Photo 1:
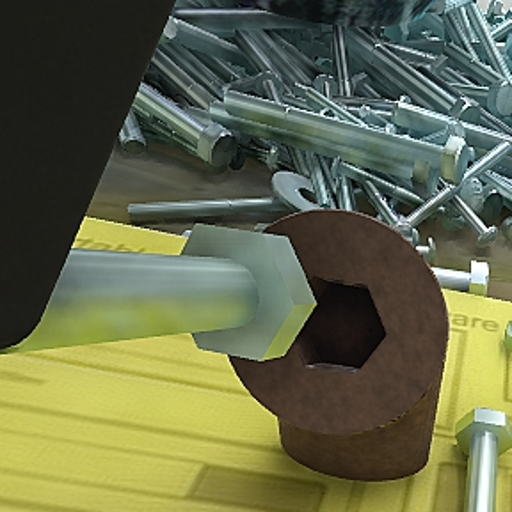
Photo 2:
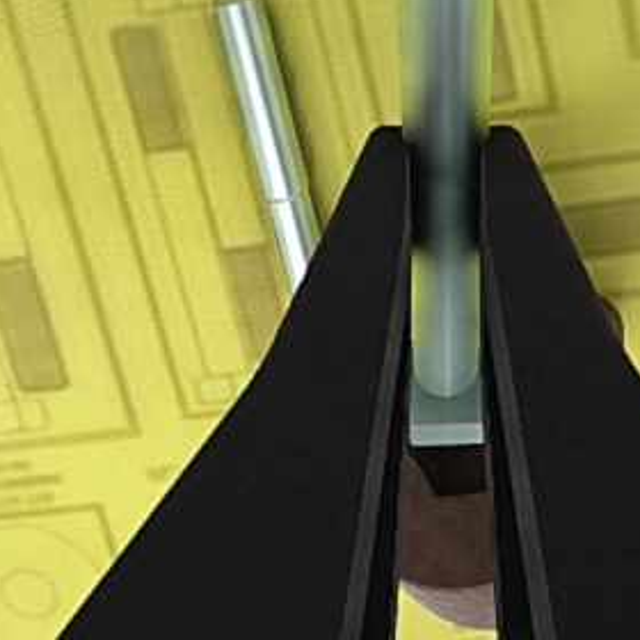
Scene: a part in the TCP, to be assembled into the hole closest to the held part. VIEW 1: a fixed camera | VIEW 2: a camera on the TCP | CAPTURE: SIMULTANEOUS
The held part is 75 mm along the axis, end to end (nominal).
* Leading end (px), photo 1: [260, 292]
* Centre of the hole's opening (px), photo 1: [335, 326]
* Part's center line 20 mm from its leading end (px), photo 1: [99, 296]
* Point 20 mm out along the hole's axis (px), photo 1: [296, 324]
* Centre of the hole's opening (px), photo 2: [460, 434]
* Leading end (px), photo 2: [446, 390]
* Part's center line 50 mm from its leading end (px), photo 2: [445, 90]
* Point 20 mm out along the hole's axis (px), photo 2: [419, 375]
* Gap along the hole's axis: 22.3 mm
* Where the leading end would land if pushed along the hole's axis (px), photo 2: [490, 455]
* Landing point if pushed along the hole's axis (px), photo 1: [313, 303]
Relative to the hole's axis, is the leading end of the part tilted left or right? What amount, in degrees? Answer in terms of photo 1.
Right, 15.3 deg
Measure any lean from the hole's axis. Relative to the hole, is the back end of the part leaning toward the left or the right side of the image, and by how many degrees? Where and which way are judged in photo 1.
Toward the left side, 15.3 degrees
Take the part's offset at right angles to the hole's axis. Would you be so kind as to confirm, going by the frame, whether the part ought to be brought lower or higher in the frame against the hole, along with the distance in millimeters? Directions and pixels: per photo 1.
Lower, 3.5 mm
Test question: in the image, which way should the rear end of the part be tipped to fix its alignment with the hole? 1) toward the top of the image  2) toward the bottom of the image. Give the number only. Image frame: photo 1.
1
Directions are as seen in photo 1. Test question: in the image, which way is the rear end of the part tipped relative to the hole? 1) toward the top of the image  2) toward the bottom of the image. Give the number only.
2
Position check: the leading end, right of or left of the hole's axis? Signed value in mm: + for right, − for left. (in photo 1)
-3.1
